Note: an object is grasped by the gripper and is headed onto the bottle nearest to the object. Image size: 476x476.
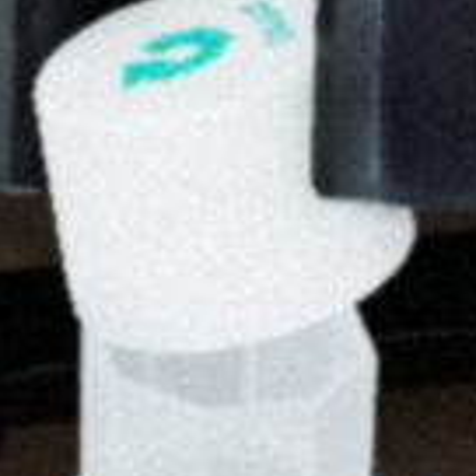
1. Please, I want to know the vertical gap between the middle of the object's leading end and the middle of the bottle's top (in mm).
6.3
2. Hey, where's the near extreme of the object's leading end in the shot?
(238, 348)
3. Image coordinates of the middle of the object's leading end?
(246, 269)
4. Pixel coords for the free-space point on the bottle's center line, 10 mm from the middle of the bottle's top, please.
(232, 247)
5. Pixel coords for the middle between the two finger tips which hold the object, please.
(230, 204)
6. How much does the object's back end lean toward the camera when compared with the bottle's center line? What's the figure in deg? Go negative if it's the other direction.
-6
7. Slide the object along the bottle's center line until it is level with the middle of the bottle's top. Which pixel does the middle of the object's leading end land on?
(244, 325)
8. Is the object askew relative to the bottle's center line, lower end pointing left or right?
right
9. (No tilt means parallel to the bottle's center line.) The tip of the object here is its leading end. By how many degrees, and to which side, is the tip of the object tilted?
16° to the right
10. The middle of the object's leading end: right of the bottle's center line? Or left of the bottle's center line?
right
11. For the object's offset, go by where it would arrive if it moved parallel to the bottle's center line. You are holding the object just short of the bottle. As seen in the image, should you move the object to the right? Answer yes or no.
No
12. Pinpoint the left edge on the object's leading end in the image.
(75, 305)
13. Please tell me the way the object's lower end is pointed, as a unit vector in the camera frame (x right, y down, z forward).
[0.20, 0.84, 0.50]
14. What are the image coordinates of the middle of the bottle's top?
(229, 337)
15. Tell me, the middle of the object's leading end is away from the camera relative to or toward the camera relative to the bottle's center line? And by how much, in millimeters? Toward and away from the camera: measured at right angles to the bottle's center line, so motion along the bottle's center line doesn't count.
2.2 mm away
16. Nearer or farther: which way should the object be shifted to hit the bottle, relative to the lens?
Nearer
